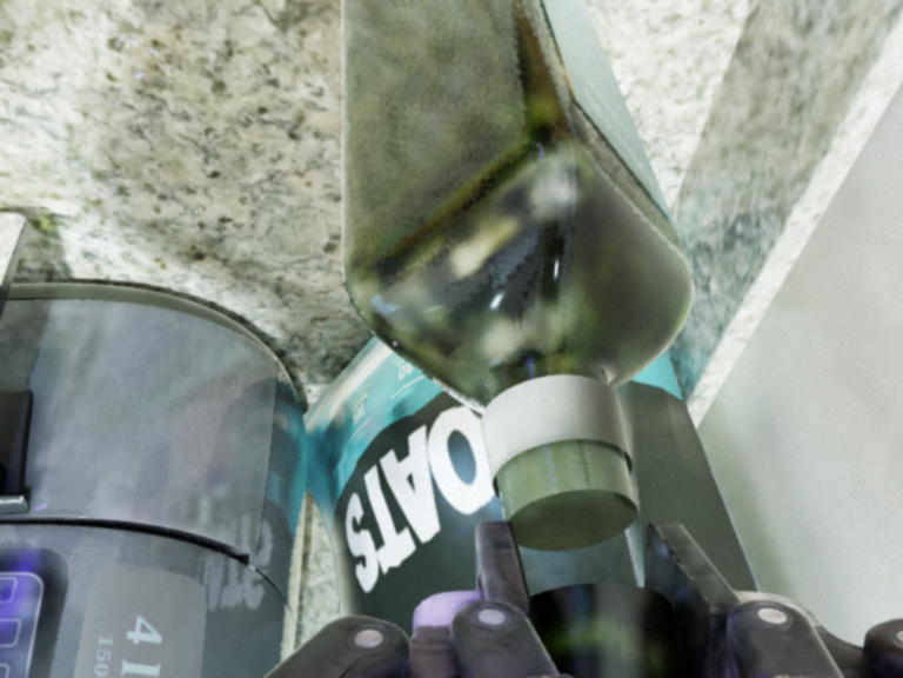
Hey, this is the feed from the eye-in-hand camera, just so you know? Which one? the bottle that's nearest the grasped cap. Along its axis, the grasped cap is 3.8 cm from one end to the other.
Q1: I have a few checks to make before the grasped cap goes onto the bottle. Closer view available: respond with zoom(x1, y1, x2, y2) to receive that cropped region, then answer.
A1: zoom(420, 378, 720, 678)
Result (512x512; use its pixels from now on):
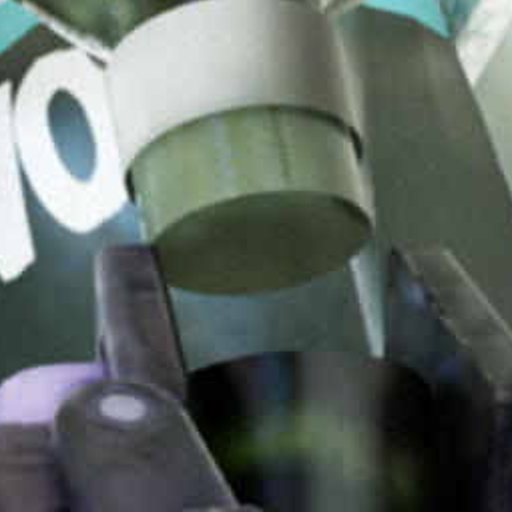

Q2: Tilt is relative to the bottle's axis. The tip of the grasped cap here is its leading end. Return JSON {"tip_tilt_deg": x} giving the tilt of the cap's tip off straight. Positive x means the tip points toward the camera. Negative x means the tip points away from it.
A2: {"tip_tilt_deg": -2}

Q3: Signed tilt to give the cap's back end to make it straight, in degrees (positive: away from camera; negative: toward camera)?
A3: +2°

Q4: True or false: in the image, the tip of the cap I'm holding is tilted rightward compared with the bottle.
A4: True
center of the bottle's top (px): (258, 246)
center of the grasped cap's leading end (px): (291, 406)
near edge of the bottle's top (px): (248, 193)
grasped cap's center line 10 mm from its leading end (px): (302, 499)
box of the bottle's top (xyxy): [146, 191, 371, 296]
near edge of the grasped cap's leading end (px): (280, 351)
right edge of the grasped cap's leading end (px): (431, 395)
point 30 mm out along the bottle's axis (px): (311, 504)
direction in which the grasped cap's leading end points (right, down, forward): [0.00, -0.76, 0.65]
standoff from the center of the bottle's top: 20 mm
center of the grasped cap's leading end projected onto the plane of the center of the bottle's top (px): (258, 245)
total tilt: 5 degrees
